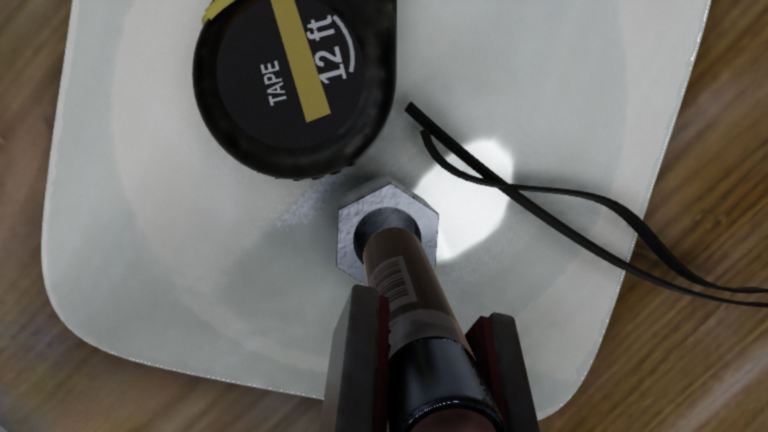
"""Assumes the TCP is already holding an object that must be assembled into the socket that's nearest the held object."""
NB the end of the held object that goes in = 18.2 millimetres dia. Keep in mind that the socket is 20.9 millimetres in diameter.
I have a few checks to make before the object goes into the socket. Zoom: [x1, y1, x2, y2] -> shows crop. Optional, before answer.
[240, 140, 490, 390]
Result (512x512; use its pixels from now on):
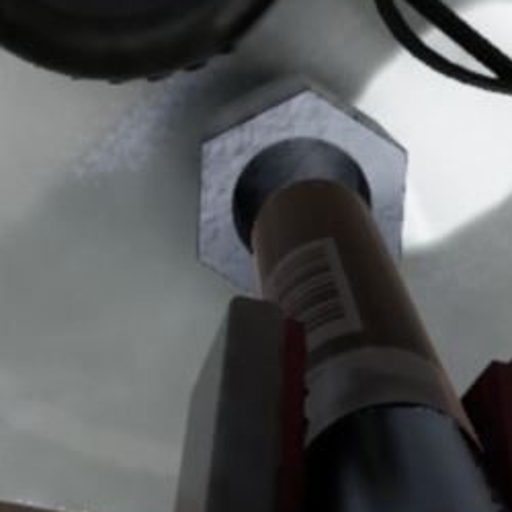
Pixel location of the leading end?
(312, 232)
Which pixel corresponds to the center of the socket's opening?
(302, 206)
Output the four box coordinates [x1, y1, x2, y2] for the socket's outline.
[231, 137, 371, 274]
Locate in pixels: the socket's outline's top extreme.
(302, 137)
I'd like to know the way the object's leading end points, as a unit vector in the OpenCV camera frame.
[-0.10, -0.33, 0.94]
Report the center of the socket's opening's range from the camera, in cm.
15.3 cm
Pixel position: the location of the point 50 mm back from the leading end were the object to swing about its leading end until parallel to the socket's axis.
(347, 349)
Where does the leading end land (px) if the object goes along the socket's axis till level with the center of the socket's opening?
(312, 229)
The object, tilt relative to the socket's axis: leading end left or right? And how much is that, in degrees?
left, 3°
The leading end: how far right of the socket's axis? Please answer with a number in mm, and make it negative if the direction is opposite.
1
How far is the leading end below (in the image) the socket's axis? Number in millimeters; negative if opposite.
4
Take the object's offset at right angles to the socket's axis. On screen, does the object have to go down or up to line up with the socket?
Up
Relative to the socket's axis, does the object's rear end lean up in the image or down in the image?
down
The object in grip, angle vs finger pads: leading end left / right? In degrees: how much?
0°
